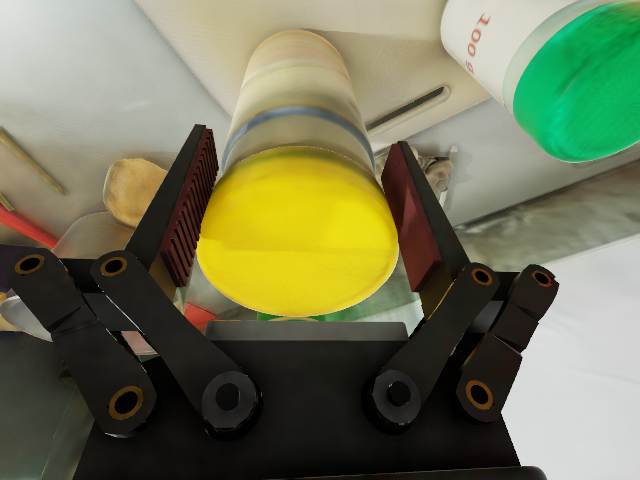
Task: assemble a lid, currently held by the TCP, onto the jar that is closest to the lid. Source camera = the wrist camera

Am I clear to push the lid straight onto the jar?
No. Swing the lid's rear end 3° farther from the camera, pivoting on its leading end. Move the lid 1.2 mm closer to the camera. Then push it straight on.
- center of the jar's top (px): (300, 213)
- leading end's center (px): (299, 227)
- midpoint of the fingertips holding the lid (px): (303, 141)
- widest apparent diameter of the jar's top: 164 px
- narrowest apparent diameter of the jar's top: 121 px
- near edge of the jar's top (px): (299, 140)
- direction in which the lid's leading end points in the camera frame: [-0.05, -0.71, 0.70]
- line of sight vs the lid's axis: 43°
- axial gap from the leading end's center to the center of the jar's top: 9.0 mm
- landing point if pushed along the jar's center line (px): (299, 215)
